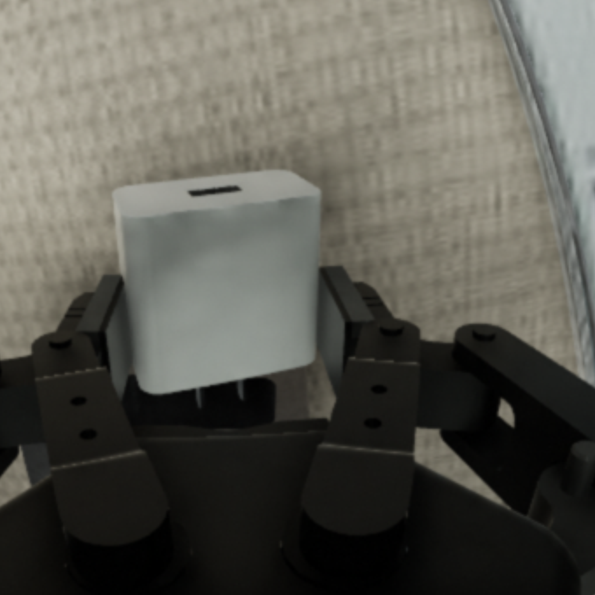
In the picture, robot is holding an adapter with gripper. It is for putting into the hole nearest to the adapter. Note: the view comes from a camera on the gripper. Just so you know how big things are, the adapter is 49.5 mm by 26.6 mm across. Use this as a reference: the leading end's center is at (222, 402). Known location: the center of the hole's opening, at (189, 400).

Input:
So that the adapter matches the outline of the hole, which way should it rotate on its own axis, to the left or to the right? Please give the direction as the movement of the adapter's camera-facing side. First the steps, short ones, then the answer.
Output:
Across its leading end, its midline runs from (198, 406) to (245, 397)
Matched to the hole, that would run from (198, 401) to (246, 403)
So it's rolled about 22° to the right
So: Left
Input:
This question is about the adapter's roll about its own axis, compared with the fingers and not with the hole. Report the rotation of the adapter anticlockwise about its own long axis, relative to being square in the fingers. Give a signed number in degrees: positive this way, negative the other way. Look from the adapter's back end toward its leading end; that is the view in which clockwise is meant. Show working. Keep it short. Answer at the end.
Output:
Across its leading end, its midline runs from (198, 406) to (245, 397)
Square in the fingers, that would run from (198, 403) to (246, 401)
So it's rolled about 15° anticlockwise
So: 15
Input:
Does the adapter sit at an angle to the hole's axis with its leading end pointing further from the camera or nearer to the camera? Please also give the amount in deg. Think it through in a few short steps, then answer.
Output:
Leading end at (222, 402)
50 mm back along its center line: (215, 246)
If it were straight, that would be at (214, 241)
The difference has a component of 4.0 px nearer to the camera
At about 1.2 px/mm, that's 4.0 / 1.2 = 3.3 mm
Its back end leans asin(3.3 / 50) = 4° that way, so its leading end points further from the camera
So: Further, 4°
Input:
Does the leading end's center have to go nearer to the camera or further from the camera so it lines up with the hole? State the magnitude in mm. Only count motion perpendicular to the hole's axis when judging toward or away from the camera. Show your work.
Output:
Leading end at (222, 402), hole at (189, 400)
Gap along the axis ≈ 0.6 mm
Pushed straight in, it lands at (222, 404)
Its miss has a component of 5.7 px nearer to the camera
Scale that way ≈ 1.83 px/mm
Offset = 5.7 / 1.83 = 3.1 mm
So: Further, 3.1 mm
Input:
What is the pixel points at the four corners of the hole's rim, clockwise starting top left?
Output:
(119, 373), (276, 377), (274, 429), (95, 422)
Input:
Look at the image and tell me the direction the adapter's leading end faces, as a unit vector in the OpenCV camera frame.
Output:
[0.03, 0.96, 0.29]
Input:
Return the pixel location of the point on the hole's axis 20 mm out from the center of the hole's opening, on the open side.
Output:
(185, 342)
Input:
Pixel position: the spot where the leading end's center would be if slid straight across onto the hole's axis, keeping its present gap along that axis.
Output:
(189, 398)
